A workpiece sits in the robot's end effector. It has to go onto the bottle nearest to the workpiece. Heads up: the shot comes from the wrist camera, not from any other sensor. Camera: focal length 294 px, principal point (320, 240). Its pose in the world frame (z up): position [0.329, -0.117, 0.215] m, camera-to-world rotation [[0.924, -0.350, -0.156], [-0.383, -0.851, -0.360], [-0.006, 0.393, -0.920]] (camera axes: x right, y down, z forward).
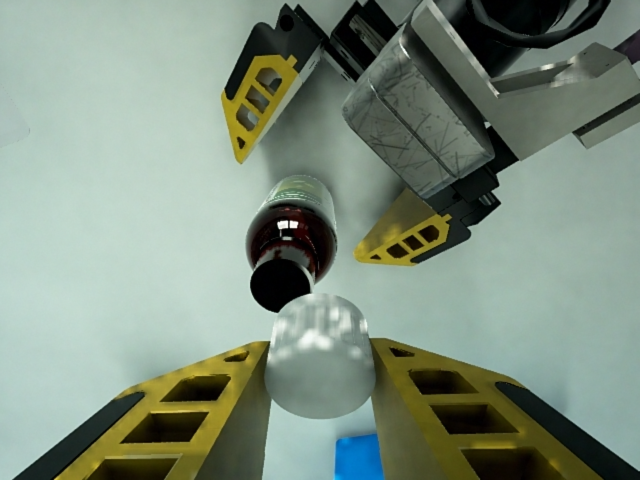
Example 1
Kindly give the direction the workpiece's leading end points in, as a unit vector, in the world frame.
[0.01, 0.03, -1.00]
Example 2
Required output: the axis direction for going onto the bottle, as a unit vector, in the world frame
[0.00, 0.00, -1.00]
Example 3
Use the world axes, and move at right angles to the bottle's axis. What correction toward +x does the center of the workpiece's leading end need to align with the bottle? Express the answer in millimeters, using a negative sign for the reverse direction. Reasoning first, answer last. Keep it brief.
Move to the right ≈ -15.3 mm, along [0.87, -0.50, 0.00]
Move away from the viewer ≈ 1.6 mm, along [-0.50, -0.87, 0.00]
x: -15.3 × 0.87 + 1.6 × -0.5 = -14.1 mm
So: -14.1
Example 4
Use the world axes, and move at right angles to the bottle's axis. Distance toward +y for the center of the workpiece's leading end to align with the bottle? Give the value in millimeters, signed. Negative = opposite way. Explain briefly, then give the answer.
Move to the right ≈ -15.3 mm, along [0.87, -0.50, 0.00]
Move away from the viewer ≈ 1.6 mm, along [-0.50, -0.87, 0.00]
y: -15.3 × -0.5 + 1.6 × -0.87 = 6.3 mm
So: 6.3
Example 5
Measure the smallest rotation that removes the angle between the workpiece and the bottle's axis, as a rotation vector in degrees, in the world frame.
[-2, 1, 0]
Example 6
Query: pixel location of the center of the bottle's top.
(282, 287)
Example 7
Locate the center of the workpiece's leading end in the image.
(320, 331)
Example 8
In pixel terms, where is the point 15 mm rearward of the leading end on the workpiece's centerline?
(320, 370)
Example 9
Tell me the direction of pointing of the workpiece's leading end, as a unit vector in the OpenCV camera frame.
[0.01, -0.42, 0.91]
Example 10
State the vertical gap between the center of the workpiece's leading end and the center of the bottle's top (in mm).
25.4 mm
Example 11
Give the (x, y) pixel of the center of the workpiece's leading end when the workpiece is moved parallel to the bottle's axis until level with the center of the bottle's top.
(320, 288)
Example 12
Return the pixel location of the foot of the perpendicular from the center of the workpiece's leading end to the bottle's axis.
(272, 330)
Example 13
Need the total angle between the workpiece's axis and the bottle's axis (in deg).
2°
